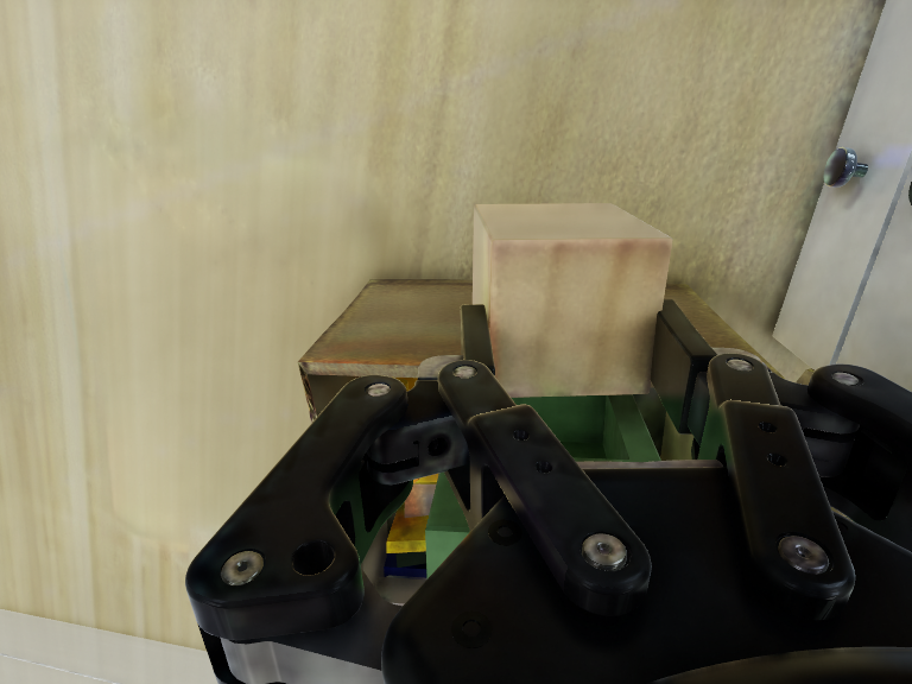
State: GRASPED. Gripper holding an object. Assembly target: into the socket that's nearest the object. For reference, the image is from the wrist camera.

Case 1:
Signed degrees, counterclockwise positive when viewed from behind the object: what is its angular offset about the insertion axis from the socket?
+9
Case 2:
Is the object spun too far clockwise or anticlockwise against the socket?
anticlockwise
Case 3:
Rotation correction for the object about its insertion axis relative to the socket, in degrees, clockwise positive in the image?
+9
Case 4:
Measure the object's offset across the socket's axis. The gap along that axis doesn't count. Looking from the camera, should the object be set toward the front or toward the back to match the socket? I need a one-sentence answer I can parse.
It should be set toward the back.
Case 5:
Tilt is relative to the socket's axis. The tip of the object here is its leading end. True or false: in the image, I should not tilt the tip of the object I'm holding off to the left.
True
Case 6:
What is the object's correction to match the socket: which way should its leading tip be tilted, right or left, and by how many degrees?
Right, 2 degrees
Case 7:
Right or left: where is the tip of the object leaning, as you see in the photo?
left
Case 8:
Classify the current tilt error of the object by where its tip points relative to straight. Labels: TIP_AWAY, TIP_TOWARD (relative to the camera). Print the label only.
TIP_AWAY
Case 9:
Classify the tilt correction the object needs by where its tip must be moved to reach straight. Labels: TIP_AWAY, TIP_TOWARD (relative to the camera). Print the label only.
TIP_TOWARD
